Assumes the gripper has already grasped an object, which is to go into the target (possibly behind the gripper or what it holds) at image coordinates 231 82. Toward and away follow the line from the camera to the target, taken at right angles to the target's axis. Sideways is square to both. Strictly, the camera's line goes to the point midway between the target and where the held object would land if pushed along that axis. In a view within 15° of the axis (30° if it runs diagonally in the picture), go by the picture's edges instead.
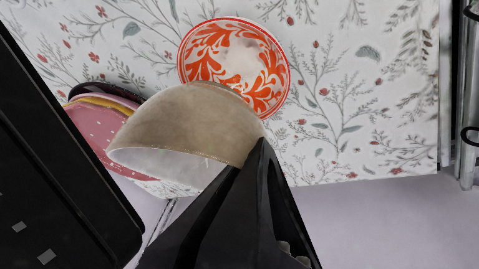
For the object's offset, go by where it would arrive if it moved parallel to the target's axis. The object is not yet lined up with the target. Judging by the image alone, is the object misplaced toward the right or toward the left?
Toward the left

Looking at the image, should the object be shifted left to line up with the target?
No

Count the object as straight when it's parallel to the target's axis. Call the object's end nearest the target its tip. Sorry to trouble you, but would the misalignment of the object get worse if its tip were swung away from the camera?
No

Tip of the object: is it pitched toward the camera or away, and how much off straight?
Toward, 15°

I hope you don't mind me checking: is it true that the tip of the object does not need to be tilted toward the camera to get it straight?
Yes

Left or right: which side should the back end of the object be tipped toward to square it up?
Left

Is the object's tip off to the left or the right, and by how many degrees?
The left, 10°
